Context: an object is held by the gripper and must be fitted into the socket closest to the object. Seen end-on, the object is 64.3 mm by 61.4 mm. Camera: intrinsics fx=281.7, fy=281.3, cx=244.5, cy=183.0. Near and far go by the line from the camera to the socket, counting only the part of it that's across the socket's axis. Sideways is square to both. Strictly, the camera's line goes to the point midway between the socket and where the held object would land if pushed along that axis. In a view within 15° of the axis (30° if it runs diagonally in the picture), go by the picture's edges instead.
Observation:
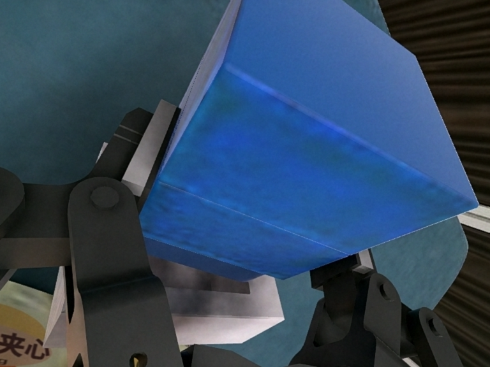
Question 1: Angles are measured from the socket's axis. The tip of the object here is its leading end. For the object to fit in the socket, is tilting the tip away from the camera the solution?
No
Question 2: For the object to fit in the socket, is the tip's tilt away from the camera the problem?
Yes
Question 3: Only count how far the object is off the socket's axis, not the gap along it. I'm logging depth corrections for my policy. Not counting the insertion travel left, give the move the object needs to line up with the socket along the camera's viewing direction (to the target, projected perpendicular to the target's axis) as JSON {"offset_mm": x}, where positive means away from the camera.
{"offset_mm": -1.1}
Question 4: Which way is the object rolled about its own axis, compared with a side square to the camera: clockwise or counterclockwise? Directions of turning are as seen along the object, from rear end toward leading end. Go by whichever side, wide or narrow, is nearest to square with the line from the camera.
counterclockwise
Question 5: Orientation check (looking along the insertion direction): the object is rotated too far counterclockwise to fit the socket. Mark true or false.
False
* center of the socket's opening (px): (190, 231)
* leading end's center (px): (208, 209)
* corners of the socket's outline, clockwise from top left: (133, 171), (233, 200), (250, 294), (118, 283)
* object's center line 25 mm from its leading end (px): (231, 186)
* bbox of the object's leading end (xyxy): [123, 140, 265, 286]
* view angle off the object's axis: 33.2°
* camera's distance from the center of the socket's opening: 15.3 cm
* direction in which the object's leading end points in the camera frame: [-0.48, 0.46, 0.74]
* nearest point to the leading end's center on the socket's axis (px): (207, 211)
